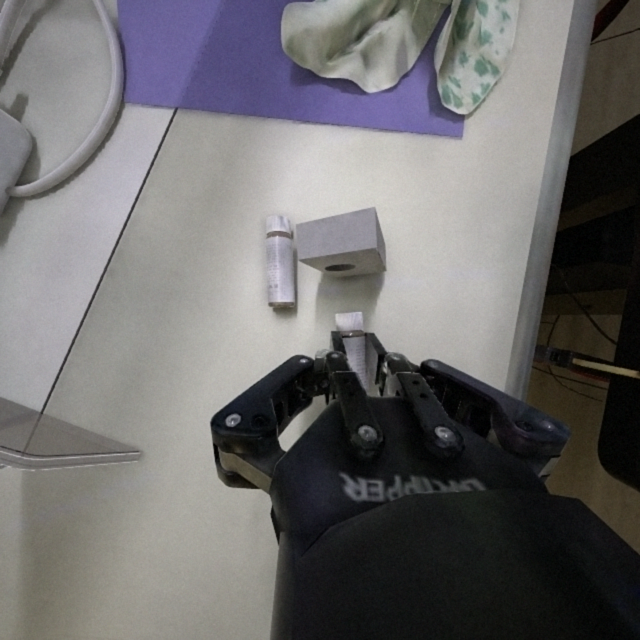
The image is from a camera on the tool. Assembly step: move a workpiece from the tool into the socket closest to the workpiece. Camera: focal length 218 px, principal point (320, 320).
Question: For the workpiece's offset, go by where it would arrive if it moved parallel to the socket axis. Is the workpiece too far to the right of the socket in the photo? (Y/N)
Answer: Y
